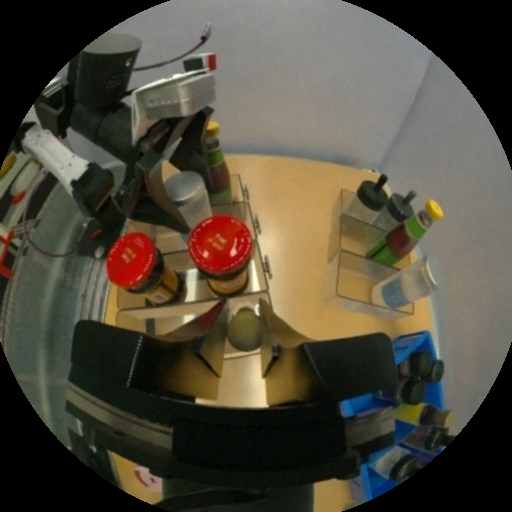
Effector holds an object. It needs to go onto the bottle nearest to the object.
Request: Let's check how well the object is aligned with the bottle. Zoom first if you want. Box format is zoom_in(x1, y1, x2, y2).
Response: zoom_in(190, 280, 290, 380)
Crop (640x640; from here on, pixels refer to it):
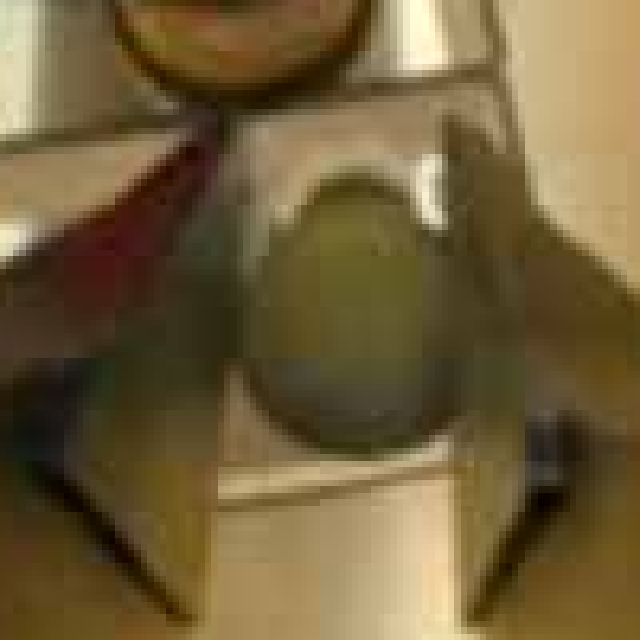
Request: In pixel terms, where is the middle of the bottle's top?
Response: (357, 214)
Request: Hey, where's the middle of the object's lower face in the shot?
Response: (365, 311)
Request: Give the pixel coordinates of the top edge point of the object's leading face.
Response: (365, 201)
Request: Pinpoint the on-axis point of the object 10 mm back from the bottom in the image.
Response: (362, 327)
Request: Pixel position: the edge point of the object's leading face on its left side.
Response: (252, 307)
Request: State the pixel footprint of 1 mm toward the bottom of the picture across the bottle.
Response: 7.7
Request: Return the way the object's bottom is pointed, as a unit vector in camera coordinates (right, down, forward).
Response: [-0.02, 0.21, 0.98]
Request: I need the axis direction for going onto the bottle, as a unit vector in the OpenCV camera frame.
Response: [-0.06, 0.45, 0.89]
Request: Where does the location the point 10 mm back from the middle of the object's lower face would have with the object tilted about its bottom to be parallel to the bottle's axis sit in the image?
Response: (365, 305)
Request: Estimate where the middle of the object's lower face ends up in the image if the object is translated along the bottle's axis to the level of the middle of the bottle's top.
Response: (364, 315)
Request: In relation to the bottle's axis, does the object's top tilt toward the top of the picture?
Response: No
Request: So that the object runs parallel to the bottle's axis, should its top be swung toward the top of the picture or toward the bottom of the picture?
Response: Up
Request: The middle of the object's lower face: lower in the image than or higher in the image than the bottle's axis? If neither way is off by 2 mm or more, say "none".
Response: Lower
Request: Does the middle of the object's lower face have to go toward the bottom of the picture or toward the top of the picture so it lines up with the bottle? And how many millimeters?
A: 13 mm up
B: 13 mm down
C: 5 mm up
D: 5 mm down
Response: A
